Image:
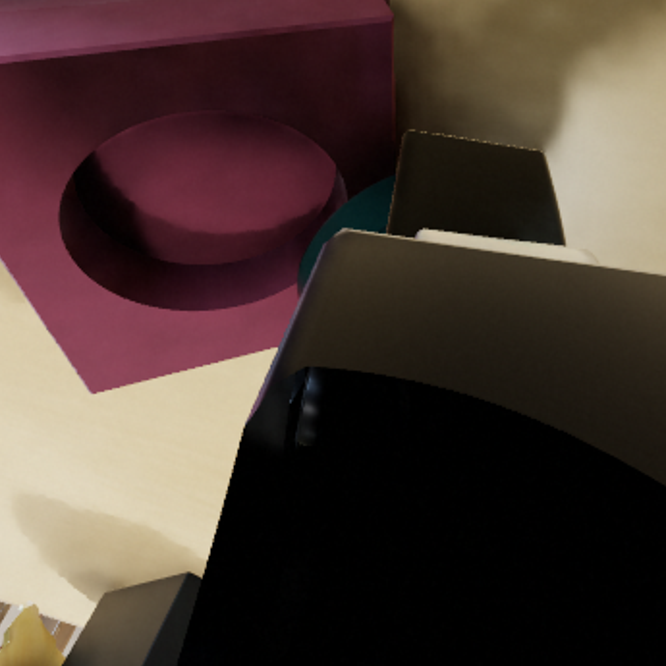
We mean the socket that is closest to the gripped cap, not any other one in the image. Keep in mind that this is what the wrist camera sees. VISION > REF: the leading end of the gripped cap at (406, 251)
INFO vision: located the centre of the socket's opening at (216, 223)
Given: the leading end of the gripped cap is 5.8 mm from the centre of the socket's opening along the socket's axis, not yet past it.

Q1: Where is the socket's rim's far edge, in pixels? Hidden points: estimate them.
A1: (246, 304)
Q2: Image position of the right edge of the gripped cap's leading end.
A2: (501, 214)
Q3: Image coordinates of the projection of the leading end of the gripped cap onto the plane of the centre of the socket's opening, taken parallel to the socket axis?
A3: (397, 228)
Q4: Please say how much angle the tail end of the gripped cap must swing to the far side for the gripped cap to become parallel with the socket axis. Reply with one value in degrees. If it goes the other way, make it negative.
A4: -2
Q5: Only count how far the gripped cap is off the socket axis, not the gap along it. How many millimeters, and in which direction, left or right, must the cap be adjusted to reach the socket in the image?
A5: 29.3 mm, left
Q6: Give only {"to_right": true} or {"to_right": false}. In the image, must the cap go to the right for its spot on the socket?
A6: {"to_right": false}
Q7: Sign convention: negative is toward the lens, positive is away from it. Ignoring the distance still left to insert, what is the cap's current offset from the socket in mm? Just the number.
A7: 11.2
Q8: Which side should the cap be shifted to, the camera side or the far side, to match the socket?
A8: The camera side, 11.2 mm.
